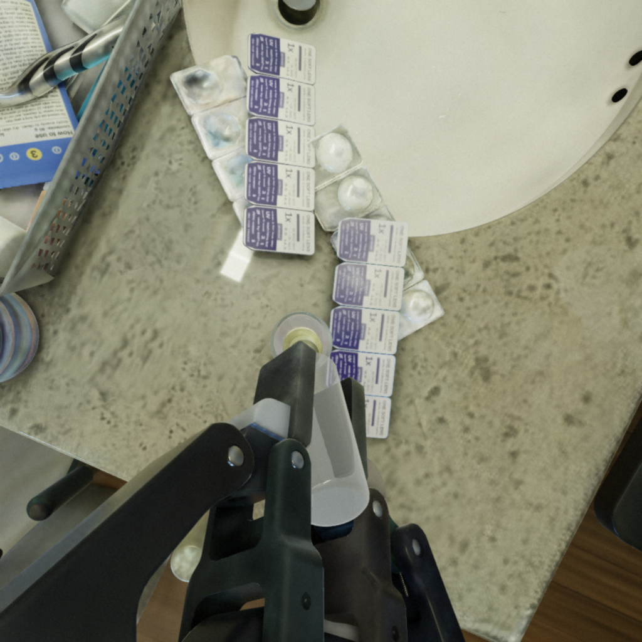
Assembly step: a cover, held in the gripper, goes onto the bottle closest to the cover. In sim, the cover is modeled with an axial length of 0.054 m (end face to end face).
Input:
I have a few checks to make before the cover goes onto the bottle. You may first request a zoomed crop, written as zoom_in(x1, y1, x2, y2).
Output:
zoom_in(210, 300, 400, 490)
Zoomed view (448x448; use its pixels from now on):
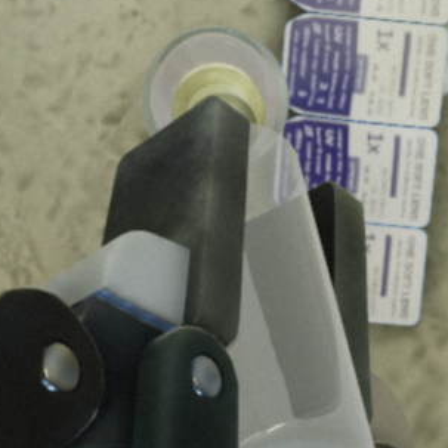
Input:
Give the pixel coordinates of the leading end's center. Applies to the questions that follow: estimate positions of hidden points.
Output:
[232, 175]
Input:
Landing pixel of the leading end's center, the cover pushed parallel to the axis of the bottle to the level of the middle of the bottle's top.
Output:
[230, 166]
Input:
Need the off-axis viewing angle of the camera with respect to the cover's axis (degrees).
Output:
40
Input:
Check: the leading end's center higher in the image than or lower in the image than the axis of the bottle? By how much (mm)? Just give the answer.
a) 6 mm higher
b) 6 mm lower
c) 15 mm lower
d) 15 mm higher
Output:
b
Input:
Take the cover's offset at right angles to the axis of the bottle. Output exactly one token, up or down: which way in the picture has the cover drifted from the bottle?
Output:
down
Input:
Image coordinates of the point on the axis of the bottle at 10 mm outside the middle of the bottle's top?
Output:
[222, 137]
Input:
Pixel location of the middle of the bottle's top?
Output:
[221, 129]
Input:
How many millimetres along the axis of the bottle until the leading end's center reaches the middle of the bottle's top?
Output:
Unclear from nearly end-on: probably 6 to 24 mm. A side view would help.
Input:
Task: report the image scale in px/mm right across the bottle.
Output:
6.1
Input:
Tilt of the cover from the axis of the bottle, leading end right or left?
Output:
left
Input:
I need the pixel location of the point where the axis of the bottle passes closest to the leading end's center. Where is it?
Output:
[222, 136]
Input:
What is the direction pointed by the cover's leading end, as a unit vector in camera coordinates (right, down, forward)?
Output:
[-0.13, -0.53, 0.84]
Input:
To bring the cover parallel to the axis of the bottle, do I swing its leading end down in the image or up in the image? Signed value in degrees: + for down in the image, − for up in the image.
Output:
30
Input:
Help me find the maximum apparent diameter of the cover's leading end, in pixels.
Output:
136
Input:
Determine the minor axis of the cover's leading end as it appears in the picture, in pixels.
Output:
103
